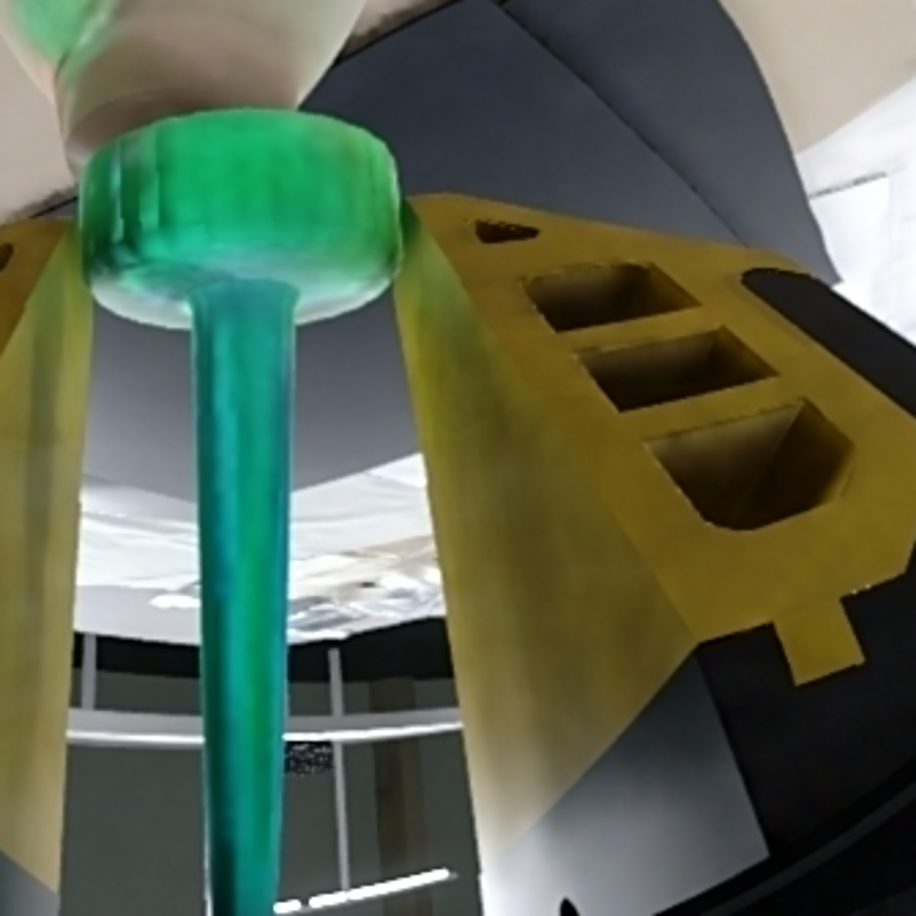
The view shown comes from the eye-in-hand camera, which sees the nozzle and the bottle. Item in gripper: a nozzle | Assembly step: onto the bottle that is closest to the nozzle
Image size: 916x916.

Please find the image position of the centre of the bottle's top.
[177, 159]
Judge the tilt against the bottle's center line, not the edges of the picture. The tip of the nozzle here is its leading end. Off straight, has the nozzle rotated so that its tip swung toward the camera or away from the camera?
Toward the camera
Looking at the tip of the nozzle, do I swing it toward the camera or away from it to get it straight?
Away
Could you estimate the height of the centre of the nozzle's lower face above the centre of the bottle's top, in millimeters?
4 mm
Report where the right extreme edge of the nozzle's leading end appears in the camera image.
[391, 169]
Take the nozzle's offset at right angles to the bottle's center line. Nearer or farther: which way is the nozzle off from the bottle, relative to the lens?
Nearer
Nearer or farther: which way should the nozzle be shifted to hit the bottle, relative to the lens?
Farther
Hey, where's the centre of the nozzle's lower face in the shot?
[237, 177]
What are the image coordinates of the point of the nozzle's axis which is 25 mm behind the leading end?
[248, 416]
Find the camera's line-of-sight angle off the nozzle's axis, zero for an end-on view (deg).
65.7°
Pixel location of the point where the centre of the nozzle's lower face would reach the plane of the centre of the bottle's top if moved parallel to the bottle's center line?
[235, 144]
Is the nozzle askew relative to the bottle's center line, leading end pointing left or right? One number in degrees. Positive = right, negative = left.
-0.6
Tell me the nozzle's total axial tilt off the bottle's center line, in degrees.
9.7°
